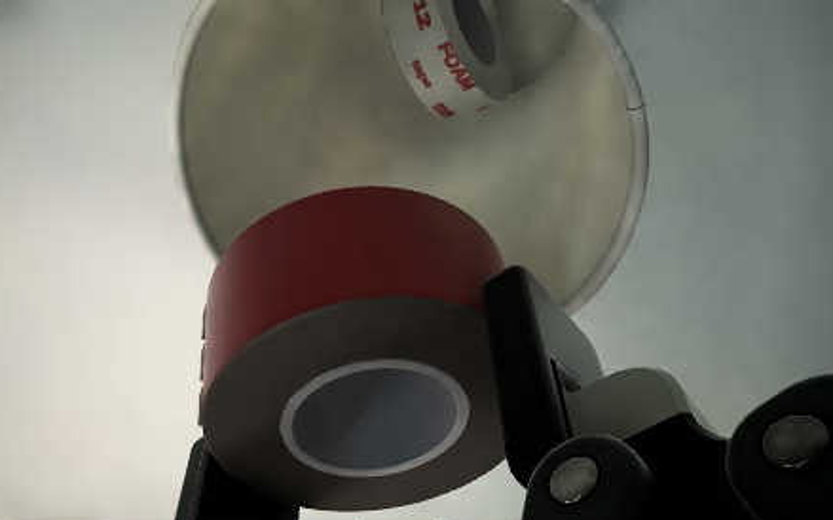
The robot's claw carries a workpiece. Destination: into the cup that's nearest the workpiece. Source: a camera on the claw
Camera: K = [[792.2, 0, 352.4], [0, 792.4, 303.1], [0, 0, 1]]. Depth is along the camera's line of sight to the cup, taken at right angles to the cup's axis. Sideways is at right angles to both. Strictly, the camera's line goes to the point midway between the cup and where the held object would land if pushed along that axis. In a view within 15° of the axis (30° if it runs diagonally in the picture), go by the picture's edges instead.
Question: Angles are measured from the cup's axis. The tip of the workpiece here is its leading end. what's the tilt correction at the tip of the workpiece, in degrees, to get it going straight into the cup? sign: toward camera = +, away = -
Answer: -2.8°

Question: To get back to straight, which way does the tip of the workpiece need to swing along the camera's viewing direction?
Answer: Away from the camera

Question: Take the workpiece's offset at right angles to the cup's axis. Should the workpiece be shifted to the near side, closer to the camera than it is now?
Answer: Yes

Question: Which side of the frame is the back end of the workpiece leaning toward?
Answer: Right
